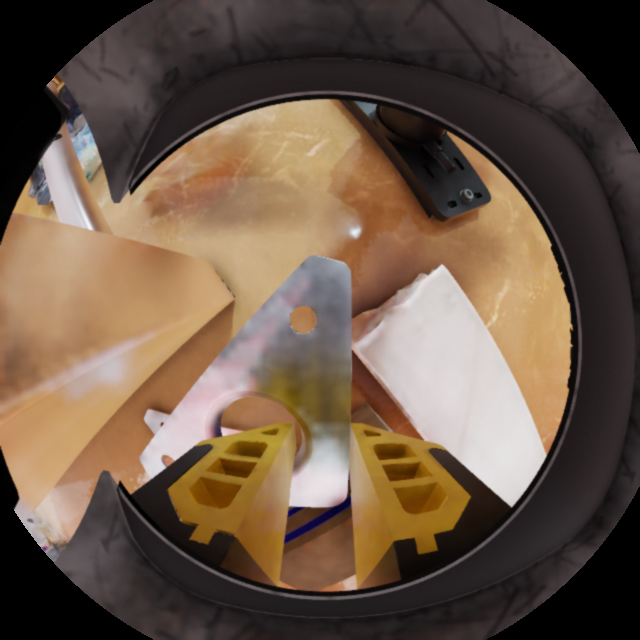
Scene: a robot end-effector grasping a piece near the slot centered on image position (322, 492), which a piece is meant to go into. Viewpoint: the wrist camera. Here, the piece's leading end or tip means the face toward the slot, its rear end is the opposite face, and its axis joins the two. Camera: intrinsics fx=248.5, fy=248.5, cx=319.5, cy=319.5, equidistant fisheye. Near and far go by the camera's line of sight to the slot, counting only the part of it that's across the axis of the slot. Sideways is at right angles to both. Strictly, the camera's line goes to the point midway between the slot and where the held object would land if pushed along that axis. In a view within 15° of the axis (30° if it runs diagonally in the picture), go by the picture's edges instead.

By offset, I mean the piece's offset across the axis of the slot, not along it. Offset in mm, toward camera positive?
24.8 mm

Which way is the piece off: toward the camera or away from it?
Toward the camera, 24.8 mm.

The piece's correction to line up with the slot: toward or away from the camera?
Away

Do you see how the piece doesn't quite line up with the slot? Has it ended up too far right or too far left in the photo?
It's ended up too far right.

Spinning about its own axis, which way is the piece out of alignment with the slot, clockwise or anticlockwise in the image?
It's out clockwise.

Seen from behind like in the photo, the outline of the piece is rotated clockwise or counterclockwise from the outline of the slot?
clockwise

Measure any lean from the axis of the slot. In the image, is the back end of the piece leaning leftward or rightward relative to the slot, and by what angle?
Leftward, 6°

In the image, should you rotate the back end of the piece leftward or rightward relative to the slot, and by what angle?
Rightward, 6°

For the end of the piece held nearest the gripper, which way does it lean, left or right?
left
